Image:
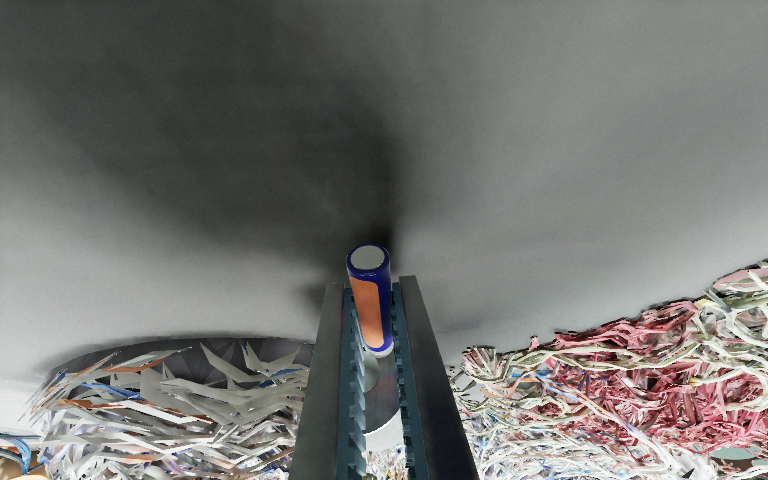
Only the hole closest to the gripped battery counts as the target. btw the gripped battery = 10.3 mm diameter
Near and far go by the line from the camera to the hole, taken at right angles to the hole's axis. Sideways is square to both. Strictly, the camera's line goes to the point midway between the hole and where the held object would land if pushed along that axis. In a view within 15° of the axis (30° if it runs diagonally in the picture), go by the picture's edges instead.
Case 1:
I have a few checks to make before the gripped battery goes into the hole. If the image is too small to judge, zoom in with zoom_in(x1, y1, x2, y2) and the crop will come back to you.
zoom_in(270, 220, 460, 410)
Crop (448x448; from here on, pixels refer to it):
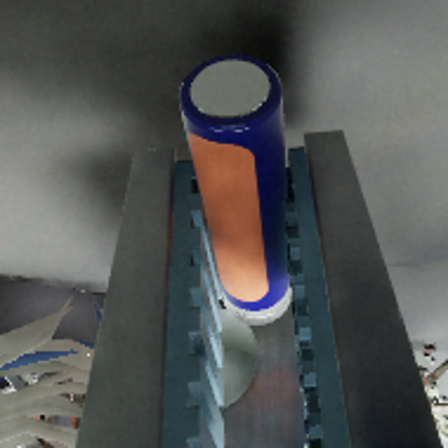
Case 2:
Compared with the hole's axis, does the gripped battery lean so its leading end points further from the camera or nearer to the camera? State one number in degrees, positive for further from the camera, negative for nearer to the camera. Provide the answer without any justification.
-0.7
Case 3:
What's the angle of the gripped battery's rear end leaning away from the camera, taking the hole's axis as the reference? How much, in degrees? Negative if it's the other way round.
0.7
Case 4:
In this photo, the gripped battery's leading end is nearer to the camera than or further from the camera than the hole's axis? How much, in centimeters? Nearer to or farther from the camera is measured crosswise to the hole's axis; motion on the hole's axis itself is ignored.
0.41 cm further
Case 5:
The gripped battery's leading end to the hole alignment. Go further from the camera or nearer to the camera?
Nearer
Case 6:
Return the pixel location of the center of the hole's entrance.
(210, 357)
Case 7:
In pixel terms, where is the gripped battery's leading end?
(257, 294)
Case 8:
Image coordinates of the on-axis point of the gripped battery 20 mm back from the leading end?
(248, 221)
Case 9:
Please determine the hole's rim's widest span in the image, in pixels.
105
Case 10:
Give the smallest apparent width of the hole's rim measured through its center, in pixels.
91
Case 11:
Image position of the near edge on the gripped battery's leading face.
(273, 325)
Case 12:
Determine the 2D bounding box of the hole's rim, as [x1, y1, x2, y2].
[163, 308, 257, 412]
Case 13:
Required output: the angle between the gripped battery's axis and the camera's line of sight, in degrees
25.5
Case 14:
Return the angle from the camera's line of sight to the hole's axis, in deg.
21.2
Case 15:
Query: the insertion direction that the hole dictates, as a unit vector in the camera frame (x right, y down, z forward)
[0.13, 0.70, 0.70]
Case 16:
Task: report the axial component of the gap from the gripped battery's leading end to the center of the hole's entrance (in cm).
0.10
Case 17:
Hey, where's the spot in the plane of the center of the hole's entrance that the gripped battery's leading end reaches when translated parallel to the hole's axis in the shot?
(258, 297)
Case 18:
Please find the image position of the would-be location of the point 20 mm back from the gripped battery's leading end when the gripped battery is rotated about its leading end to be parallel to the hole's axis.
(235, 229)
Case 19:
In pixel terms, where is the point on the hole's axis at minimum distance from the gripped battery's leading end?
(209, 355)
